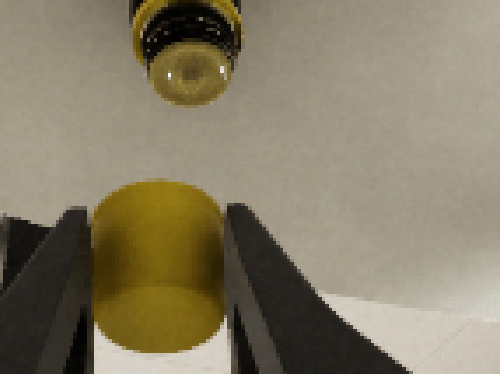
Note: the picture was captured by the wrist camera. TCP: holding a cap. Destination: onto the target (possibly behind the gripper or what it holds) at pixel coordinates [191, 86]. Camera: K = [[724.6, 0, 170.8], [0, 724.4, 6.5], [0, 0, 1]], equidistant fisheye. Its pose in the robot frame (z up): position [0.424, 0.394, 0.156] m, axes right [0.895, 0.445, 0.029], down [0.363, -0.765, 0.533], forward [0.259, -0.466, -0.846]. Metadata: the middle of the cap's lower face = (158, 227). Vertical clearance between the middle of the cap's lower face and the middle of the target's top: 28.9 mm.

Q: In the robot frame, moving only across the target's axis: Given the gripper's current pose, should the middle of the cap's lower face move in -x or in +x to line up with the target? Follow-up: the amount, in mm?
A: +x, 3.2 mm
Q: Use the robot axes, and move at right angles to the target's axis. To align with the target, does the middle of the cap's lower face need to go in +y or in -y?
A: +y
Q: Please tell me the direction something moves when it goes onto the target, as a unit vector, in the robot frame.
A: [0.00, 0.00, -1.00]
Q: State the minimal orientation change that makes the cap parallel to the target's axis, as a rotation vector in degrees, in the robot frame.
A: [3, 1, 0]
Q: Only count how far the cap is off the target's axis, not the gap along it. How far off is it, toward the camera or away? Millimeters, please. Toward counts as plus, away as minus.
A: -6.1 mm
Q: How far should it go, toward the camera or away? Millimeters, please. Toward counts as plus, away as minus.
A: +6.1 mm
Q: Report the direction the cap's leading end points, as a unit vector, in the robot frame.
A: [0.03, -0.05, -1.00]
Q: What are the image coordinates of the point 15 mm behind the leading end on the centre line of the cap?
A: (159, 300)
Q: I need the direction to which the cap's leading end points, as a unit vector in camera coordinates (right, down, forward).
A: [-0.03, -0.49, 0.87]
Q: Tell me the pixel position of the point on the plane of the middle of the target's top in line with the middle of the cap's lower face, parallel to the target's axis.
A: (155, 112)
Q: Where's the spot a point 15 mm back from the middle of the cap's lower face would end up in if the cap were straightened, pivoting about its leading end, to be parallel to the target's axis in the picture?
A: (159, 303)
